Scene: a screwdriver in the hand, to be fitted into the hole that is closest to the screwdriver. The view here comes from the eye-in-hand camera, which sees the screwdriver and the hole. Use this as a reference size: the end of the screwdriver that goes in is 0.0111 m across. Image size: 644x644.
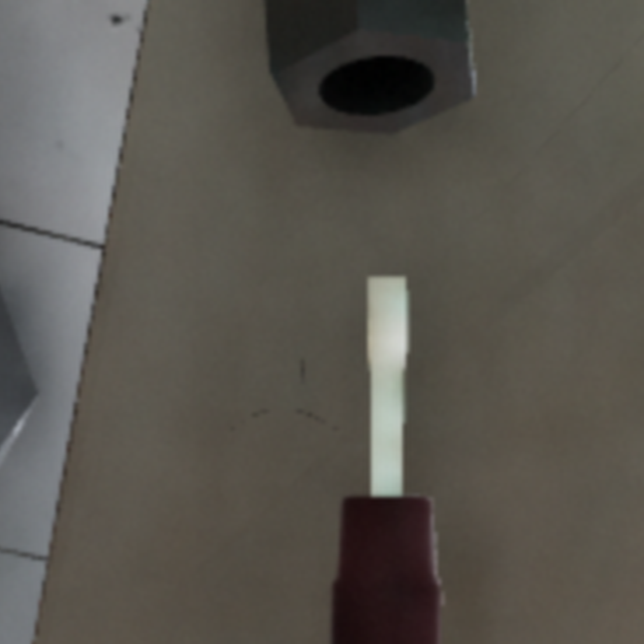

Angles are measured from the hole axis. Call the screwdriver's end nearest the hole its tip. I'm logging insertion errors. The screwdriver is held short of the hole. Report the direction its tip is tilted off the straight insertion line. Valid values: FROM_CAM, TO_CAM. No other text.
TO_CAM

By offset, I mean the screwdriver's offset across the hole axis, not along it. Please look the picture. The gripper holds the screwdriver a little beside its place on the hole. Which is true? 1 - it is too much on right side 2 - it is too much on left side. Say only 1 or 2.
2

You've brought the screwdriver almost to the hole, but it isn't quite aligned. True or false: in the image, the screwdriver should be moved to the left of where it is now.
False

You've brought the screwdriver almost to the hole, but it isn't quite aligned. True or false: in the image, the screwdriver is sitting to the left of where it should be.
True

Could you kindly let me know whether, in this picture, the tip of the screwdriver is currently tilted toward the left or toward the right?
The tip is tilted toward the right.

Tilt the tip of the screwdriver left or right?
Left
